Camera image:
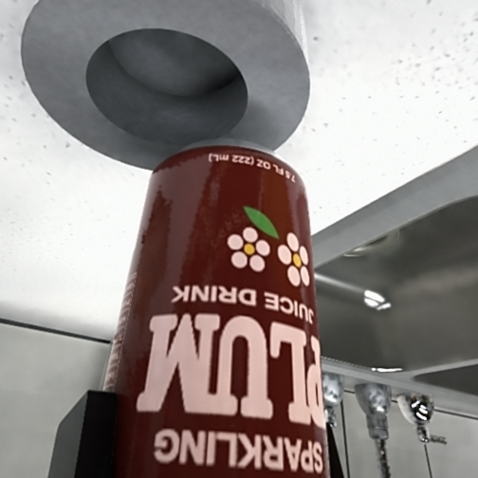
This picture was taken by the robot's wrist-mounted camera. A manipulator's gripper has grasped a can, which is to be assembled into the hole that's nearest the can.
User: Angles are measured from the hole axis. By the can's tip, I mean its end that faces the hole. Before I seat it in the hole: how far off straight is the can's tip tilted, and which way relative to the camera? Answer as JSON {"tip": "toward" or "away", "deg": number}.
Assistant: {"tip": "toward", "deg": 2}
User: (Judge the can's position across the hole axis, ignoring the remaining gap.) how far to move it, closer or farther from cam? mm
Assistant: closer, 12.5 mm
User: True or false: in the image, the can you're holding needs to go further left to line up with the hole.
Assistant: True
